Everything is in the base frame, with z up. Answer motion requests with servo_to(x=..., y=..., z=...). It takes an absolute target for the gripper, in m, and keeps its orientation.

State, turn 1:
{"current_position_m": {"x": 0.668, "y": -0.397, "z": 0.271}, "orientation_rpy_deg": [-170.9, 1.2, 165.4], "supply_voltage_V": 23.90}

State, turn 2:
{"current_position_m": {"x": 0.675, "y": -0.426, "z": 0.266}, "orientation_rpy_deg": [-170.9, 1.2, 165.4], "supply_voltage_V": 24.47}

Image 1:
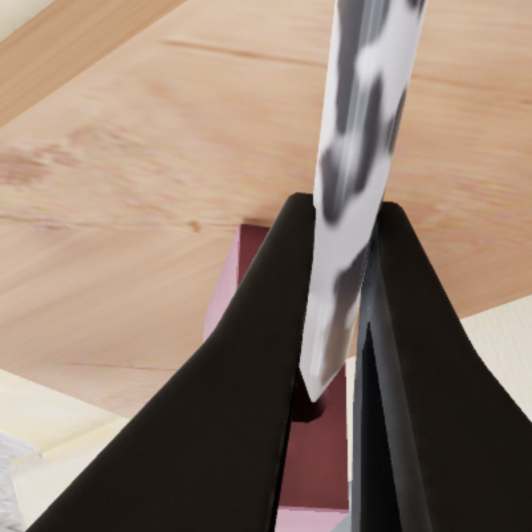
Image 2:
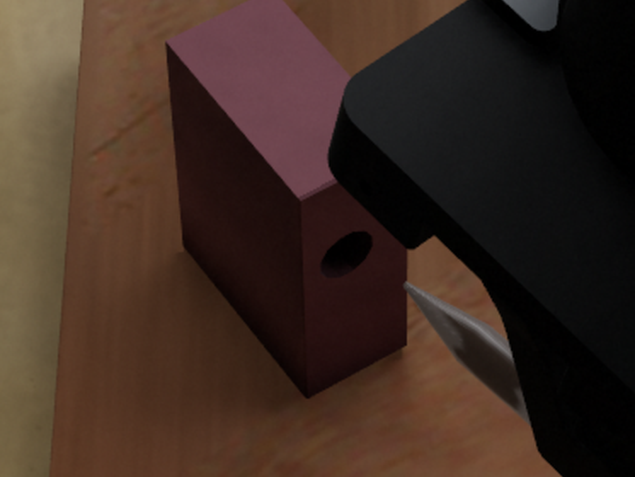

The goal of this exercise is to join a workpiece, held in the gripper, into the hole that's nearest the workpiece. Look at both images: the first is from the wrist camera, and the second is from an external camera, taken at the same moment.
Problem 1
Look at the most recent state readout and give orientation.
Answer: [-170.9, 1.2, 165.4]
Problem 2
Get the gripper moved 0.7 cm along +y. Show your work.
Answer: Now at {"x": 0.675, "y": -0.426, "z": 0.266}
Move by {"x": 0.000, "y": 0.007, "z": 0.000}
x: 0.675 + 0.000 = 0.675
y: -0.426 + 0.007 = -0.419
z: 0.266 + 0.000 = 0.266
Answer: servo_to(x=0.675, y=-0.419, z=0.266)
